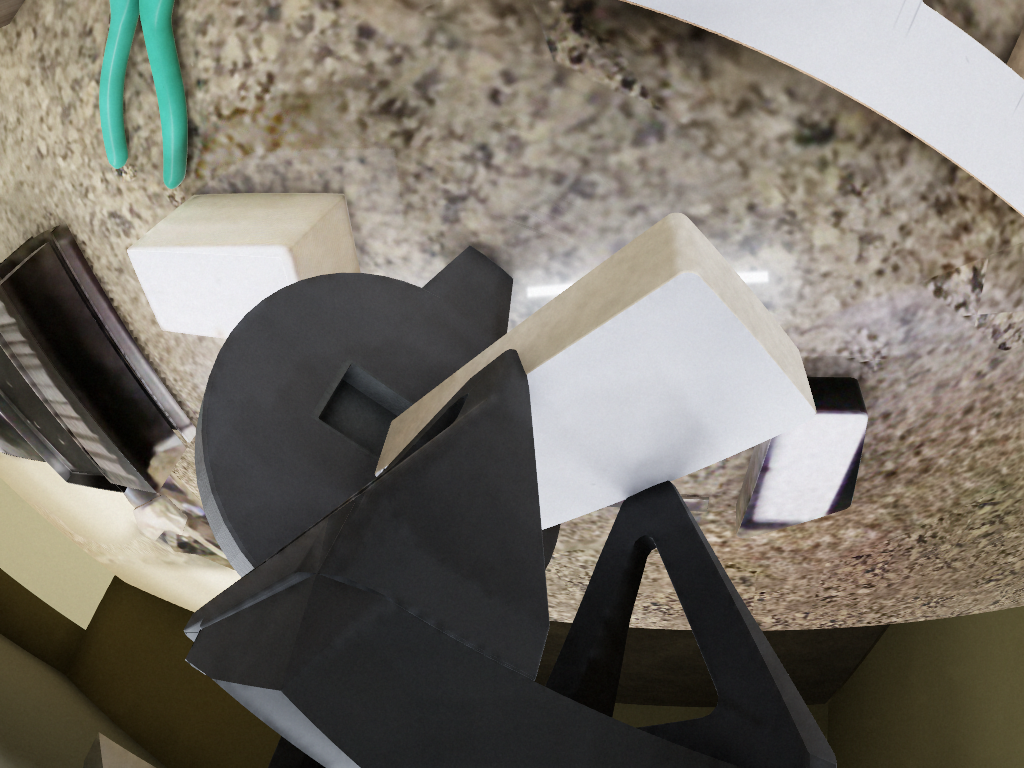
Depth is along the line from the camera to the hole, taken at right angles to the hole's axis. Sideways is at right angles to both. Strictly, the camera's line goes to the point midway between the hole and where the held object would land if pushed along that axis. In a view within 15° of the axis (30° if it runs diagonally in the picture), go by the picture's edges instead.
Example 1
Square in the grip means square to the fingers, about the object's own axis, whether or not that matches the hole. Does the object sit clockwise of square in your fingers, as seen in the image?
No

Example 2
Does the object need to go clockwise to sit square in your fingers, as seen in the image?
Yes

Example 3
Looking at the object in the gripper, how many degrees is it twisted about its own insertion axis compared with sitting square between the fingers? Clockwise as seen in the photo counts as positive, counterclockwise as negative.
-10.8°

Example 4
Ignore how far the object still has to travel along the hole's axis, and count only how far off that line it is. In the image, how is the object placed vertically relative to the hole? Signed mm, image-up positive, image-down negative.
-19.1 mm

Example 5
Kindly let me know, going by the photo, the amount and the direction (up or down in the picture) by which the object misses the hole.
Down, 19.1 mm

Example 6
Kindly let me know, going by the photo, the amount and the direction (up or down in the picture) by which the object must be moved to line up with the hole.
Up, 19.1 mm

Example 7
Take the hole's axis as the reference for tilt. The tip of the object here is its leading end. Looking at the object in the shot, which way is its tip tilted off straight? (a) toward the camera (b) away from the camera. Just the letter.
a

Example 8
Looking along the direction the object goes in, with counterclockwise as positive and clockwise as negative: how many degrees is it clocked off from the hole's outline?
6.6°

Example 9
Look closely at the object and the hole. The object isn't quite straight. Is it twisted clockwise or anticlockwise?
anticlockwise

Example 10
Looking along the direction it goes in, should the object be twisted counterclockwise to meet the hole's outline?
No.

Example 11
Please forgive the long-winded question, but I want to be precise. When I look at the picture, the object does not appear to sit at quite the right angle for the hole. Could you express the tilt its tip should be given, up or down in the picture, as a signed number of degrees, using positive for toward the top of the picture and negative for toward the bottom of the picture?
-2.8°

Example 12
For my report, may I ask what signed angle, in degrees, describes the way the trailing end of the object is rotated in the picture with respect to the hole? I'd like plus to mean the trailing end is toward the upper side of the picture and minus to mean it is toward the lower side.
-2.8°

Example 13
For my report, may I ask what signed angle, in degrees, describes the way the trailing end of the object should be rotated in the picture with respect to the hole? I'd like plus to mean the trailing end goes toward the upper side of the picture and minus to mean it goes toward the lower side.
+2.8°
